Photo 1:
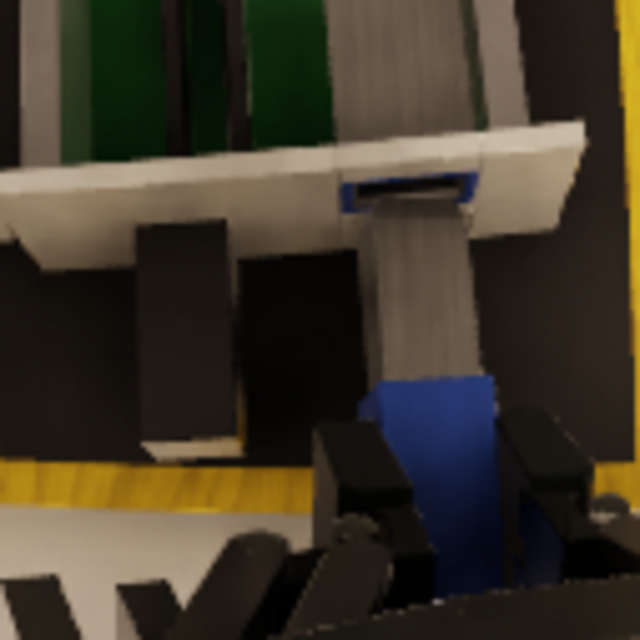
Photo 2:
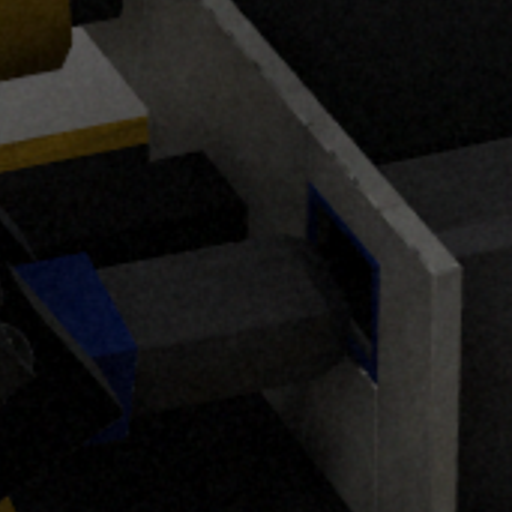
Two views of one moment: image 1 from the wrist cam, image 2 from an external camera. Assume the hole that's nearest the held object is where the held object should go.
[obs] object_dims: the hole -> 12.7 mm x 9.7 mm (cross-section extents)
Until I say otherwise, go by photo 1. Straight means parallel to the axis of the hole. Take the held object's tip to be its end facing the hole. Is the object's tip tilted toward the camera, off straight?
No.

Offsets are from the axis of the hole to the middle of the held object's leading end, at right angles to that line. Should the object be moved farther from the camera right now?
No
